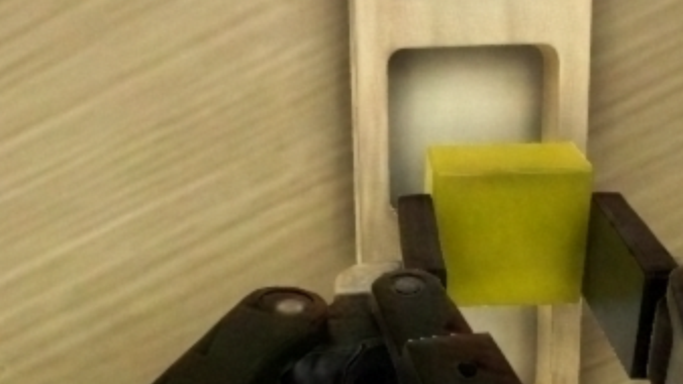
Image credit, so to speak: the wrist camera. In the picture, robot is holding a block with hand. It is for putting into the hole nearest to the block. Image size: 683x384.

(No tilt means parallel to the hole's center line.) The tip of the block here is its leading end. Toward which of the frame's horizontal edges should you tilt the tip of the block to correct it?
Toward the bottom edge
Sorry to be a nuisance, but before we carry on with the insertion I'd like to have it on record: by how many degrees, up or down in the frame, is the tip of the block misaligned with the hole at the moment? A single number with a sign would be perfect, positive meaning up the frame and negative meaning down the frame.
+11°
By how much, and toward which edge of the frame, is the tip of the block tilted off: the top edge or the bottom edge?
11° toward the top edge
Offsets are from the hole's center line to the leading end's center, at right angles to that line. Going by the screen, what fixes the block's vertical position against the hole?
Bring it higher
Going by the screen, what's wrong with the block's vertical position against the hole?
It's low
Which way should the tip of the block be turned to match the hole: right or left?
Left
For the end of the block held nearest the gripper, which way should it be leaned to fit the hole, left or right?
right
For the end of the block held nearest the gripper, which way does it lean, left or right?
left
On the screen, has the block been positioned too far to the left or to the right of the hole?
It has been positioned too far to the right.
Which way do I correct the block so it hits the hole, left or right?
left
